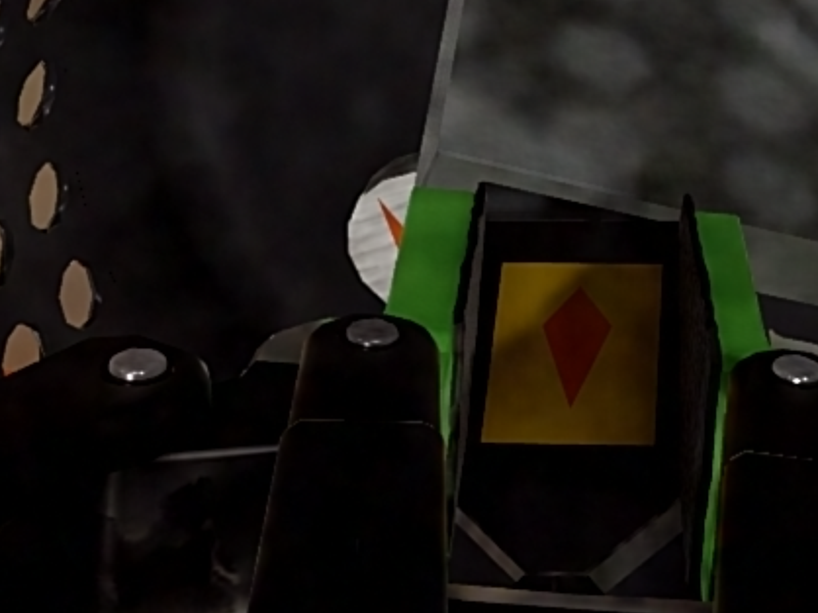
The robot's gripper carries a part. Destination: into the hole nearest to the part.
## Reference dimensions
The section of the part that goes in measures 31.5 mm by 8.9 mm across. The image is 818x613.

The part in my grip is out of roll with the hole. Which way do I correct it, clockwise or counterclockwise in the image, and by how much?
Clockwise, by 22°.
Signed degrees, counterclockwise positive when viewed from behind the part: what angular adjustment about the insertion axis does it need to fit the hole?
-22
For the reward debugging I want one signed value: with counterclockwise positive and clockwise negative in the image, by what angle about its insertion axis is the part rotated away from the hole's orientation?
22°
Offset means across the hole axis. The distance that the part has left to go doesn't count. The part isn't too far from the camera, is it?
No, it isn't.
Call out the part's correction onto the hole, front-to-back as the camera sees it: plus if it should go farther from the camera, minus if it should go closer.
+14 mm
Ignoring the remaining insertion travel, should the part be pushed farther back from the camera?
Yes.
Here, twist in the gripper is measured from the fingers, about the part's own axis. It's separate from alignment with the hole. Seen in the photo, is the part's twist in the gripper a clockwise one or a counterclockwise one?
It's a counterclockwise twist.
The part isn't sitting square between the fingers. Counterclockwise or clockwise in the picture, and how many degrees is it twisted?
Counterclockwise, 9°
